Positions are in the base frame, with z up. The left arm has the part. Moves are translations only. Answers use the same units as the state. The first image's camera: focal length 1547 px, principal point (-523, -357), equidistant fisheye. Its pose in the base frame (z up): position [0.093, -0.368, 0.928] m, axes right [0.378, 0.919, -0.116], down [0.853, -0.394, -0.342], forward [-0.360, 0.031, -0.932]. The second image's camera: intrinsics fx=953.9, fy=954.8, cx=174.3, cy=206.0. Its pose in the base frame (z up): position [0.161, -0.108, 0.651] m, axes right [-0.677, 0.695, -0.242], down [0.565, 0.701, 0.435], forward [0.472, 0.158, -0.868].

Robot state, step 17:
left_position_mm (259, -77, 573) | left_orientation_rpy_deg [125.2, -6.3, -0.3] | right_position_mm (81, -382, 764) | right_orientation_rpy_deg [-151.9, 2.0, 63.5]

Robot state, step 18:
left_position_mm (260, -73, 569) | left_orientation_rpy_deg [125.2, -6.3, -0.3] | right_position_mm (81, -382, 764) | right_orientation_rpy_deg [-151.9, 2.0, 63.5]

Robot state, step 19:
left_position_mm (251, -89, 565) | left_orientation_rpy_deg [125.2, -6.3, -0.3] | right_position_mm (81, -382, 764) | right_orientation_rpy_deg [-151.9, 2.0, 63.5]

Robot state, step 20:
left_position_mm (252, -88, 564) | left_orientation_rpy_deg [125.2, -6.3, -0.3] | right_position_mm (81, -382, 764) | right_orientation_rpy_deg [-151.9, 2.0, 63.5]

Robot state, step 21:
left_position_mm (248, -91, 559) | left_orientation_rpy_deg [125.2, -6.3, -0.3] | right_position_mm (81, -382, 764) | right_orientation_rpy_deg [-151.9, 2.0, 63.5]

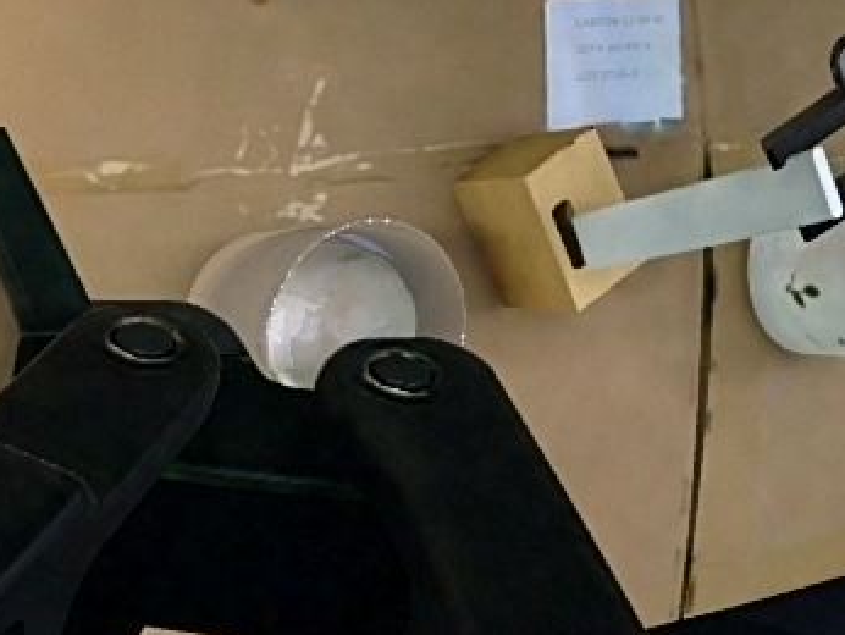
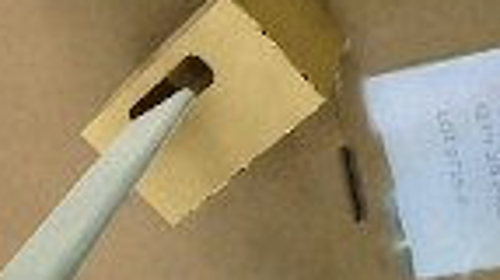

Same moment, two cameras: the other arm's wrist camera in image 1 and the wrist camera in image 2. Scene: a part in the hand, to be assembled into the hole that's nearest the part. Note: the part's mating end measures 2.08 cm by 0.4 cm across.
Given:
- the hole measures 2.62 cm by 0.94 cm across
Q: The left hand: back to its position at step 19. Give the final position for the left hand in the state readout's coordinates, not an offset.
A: (251, -89, 565)
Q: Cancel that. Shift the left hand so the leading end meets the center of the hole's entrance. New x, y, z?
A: (244, -92, 555)
